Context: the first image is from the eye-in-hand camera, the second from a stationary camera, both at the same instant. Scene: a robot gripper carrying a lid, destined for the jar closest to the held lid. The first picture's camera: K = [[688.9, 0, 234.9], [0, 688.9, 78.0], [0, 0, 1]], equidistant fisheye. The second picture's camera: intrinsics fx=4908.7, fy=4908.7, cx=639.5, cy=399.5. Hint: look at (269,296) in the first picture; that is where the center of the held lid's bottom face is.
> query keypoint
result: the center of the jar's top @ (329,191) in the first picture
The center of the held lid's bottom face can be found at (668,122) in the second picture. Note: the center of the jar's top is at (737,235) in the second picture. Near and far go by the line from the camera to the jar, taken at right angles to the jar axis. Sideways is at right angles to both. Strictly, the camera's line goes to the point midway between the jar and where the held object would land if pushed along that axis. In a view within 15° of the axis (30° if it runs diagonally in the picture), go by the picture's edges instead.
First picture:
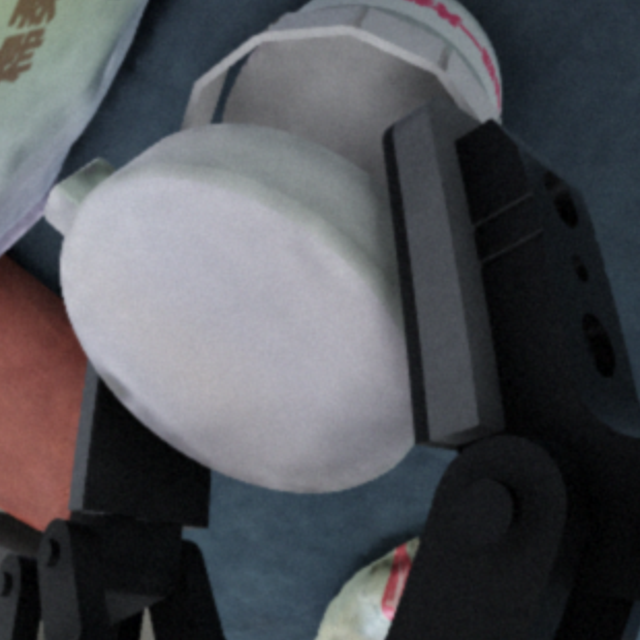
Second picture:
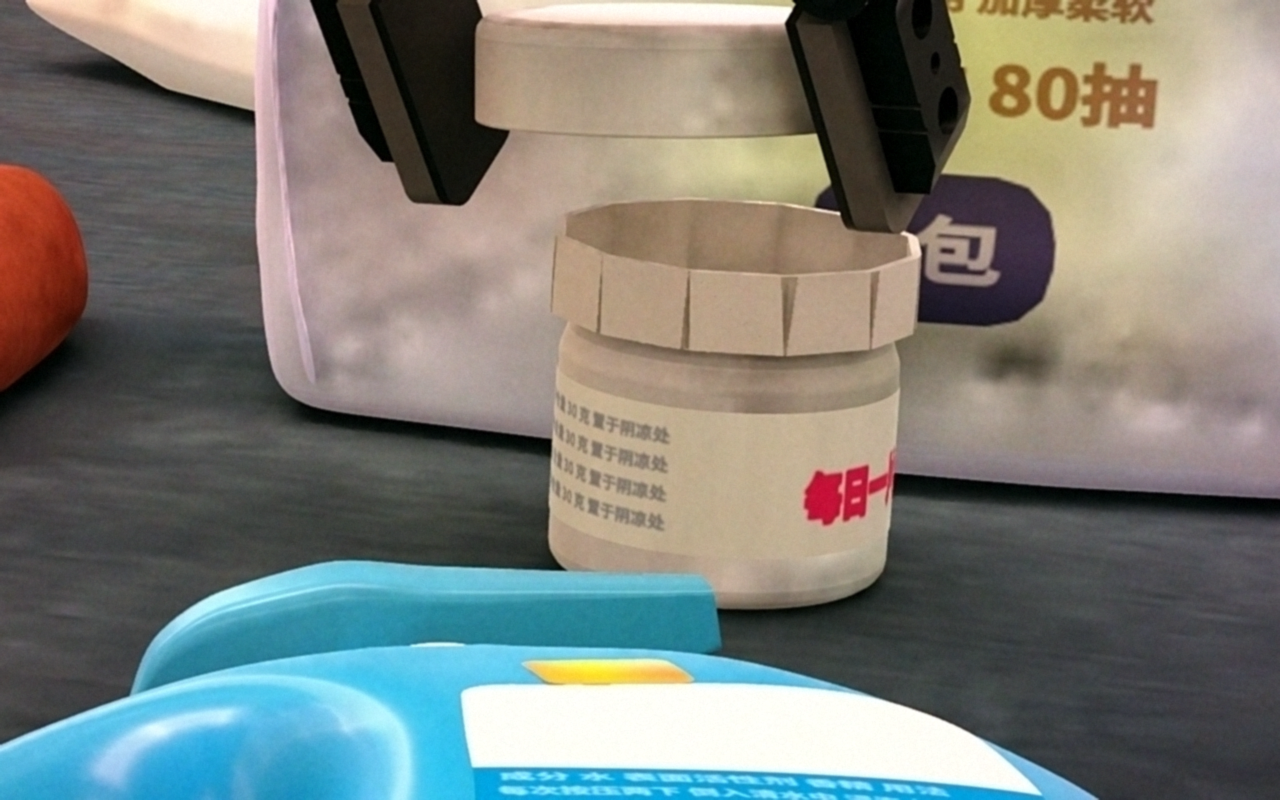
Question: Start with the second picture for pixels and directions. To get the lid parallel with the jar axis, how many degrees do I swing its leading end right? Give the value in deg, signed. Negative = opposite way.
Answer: -3

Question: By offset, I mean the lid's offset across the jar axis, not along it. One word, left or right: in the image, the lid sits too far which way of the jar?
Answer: left

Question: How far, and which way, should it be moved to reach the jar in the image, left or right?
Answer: 10 mm right

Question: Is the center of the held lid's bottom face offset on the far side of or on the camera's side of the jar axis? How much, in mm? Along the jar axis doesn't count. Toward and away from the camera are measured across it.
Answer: 0 mm

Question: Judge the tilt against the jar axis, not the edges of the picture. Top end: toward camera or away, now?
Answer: away
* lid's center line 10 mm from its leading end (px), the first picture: (234,340)
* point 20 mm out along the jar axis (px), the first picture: (286,268)
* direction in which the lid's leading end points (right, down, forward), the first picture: [0.48, -0.34, 0.81]
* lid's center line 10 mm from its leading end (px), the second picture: (669,48)
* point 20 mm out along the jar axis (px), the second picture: (746,91)
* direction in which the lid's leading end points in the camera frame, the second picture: [-0.01, 0.99, 0.14]
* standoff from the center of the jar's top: 15 mm
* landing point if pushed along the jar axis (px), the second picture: (662,230)
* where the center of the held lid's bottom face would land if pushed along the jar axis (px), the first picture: (302,239)

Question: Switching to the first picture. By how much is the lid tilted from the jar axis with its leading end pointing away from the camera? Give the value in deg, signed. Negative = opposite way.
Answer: -3
